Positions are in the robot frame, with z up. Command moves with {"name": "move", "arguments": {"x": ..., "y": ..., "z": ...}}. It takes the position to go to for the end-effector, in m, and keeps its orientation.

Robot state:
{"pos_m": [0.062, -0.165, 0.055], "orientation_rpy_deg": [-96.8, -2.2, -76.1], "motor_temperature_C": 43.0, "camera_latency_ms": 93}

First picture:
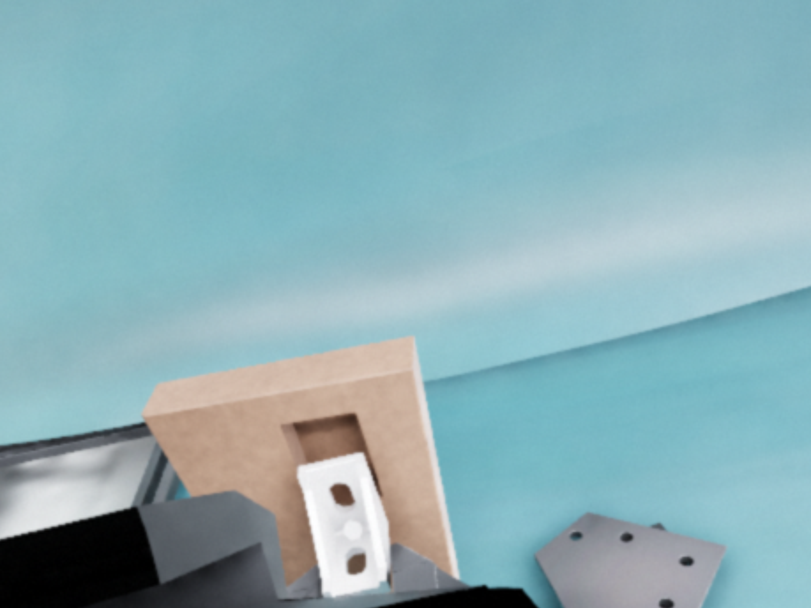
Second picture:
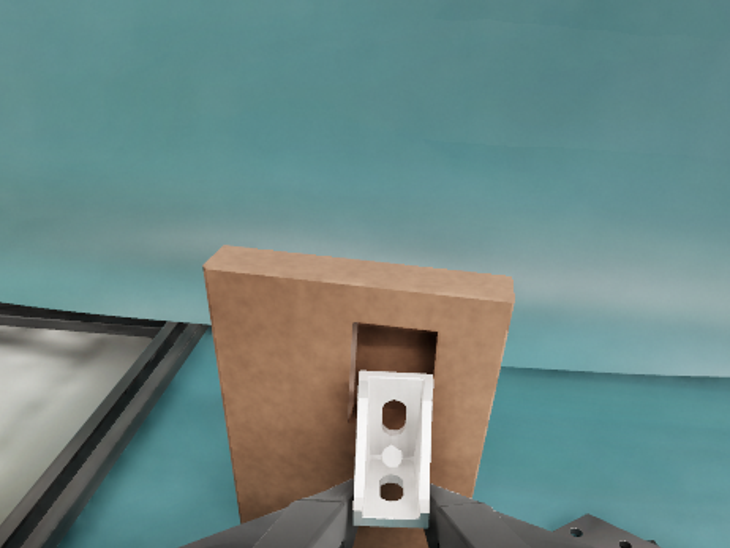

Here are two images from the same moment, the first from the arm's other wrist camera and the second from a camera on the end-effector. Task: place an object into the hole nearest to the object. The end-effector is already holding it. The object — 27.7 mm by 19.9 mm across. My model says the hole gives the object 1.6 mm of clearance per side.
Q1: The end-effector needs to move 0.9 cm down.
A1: {"name": "move", "arguments": {"x": 0.062, "y": -0.165, "z": 0.046}}

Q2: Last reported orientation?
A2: [-96.8, -2.2, -76.1]
